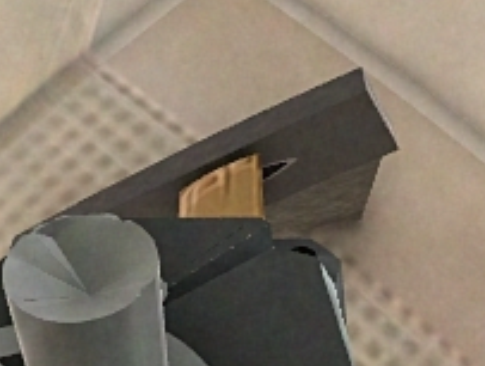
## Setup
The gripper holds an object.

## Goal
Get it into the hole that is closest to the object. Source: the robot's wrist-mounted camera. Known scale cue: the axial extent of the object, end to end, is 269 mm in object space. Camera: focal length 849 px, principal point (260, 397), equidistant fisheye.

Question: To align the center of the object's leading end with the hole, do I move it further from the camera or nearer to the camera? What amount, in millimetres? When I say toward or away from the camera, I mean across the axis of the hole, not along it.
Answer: Further, 6.0 mm
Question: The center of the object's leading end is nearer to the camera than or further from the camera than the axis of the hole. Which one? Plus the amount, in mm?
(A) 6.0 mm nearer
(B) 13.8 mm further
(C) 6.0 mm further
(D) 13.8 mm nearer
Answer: A
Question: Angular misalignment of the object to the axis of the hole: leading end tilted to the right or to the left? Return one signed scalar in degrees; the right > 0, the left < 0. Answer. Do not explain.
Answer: 0
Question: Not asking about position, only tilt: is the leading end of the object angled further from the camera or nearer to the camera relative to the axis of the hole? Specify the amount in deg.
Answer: Further, 2°
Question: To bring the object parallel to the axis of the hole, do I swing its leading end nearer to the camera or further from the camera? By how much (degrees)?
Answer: Nearer, 2°
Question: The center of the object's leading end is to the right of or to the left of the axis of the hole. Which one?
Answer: Left
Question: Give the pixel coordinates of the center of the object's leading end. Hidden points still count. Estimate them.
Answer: (219, 172)
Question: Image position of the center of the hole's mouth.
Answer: (245, 180)
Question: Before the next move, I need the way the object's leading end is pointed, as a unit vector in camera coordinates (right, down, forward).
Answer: [-0.03, -0.77, 0.64]
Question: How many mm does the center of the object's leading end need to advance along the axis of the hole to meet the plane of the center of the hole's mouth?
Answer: 2.9 mm
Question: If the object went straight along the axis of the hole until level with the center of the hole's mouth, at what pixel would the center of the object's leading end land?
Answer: (219, 167)
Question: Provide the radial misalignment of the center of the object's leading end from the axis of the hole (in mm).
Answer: 11.1 mm
